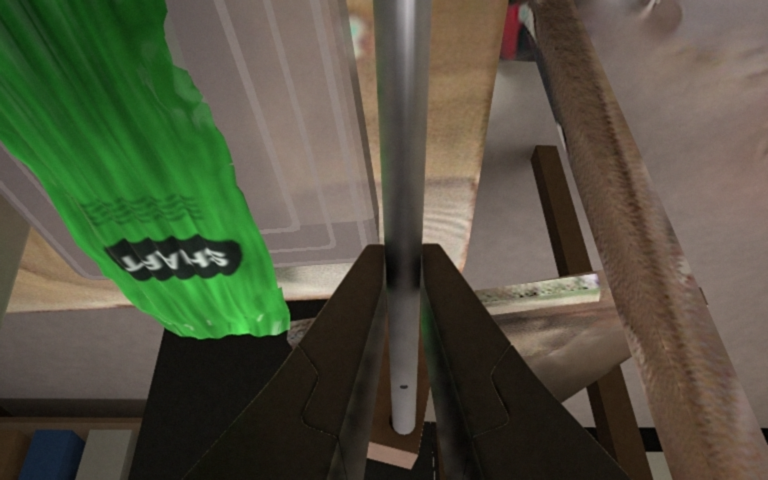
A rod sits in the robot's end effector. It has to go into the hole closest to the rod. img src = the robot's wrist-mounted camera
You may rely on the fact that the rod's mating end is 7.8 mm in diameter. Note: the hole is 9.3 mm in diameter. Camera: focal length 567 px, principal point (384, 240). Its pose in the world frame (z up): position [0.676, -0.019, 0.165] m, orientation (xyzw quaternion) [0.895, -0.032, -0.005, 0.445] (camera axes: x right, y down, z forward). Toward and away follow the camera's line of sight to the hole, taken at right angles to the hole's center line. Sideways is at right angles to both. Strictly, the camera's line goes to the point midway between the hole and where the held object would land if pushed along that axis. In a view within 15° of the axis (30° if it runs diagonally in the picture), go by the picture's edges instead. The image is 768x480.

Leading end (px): (403, 424)
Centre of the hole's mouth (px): (401, 420)
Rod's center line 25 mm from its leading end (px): (403, 395)
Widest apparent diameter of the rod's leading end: 22 px
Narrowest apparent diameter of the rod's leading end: 22 px
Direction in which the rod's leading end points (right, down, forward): [0.03, 0.61, 0.79]

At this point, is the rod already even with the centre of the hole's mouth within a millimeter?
No
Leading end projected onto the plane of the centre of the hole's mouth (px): (400, 432)

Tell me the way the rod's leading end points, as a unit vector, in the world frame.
[-0.03, -1.00, 0.01]

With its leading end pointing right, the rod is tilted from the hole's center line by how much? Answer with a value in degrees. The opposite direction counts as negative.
8

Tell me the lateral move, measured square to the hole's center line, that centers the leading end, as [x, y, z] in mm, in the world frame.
[0.4, -0.1, -4.2]

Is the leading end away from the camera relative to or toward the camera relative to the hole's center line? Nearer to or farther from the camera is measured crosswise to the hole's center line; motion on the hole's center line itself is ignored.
Toward

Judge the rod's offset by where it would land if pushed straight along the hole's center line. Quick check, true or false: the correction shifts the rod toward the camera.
False

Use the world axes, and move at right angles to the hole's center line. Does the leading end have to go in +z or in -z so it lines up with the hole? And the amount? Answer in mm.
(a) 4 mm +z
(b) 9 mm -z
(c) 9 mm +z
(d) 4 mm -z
d
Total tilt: 8°
